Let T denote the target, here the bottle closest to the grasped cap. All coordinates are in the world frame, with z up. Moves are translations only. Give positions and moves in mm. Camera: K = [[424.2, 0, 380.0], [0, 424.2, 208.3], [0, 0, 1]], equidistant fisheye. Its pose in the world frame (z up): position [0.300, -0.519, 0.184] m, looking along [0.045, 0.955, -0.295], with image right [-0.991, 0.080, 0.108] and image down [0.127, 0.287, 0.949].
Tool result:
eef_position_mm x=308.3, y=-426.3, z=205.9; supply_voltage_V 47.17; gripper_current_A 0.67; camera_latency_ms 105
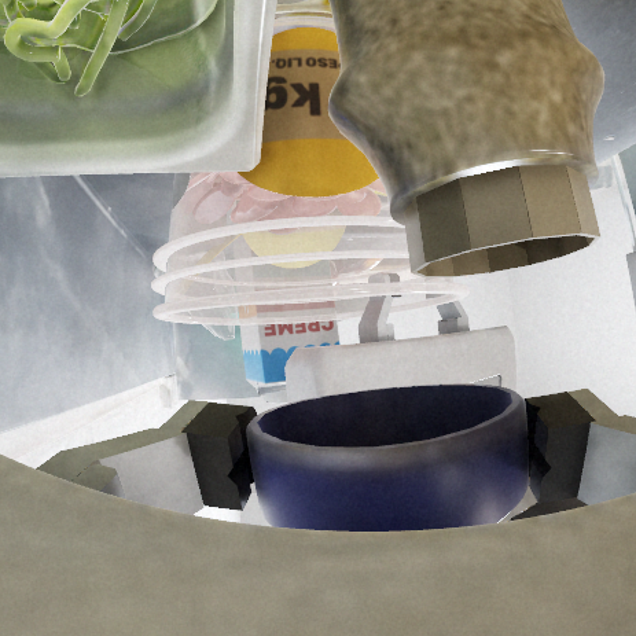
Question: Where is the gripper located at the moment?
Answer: x=308.3, y=-426.3, z=205.9
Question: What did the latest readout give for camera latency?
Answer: 105 ms
